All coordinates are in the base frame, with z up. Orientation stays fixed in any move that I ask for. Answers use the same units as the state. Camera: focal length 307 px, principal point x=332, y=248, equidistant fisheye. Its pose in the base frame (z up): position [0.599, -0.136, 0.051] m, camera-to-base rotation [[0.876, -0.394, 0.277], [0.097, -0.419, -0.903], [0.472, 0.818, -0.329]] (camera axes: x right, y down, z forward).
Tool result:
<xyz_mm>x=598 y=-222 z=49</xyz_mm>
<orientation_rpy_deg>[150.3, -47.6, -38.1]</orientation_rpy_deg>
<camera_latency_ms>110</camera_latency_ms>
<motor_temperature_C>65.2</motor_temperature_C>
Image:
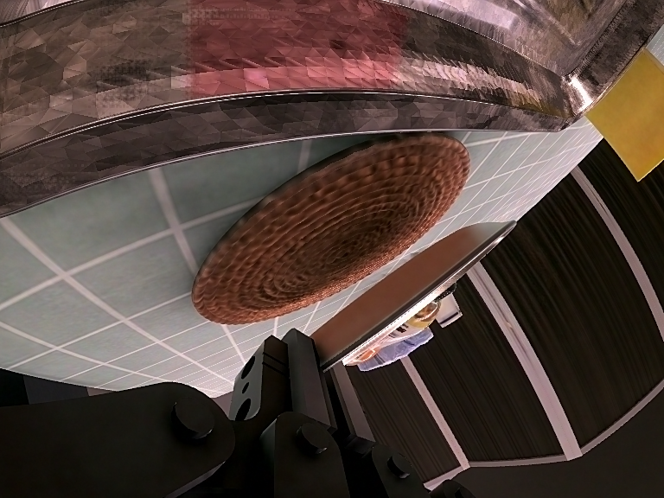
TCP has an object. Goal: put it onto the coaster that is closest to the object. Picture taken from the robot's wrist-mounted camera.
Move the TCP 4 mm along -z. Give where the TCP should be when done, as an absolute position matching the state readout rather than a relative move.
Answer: x=598 y=-222 z=45
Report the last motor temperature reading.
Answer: 65.2 C
